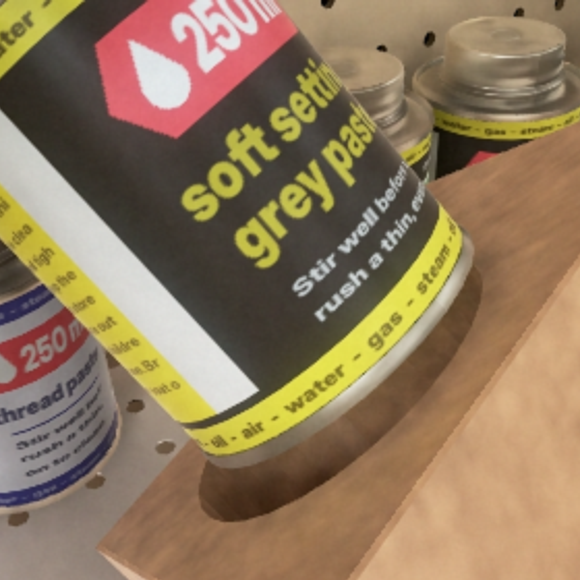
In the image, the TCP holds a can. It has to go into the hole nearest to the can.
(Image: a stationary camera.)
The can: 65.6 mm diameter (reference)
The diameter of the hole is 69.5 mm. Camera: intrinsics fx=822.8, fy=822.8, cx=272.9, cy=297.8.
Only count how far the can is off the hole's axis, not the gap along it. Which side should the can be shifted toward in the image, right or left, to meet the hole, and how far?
Left, 5.1 mm
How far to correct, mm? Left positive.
5.1 mm
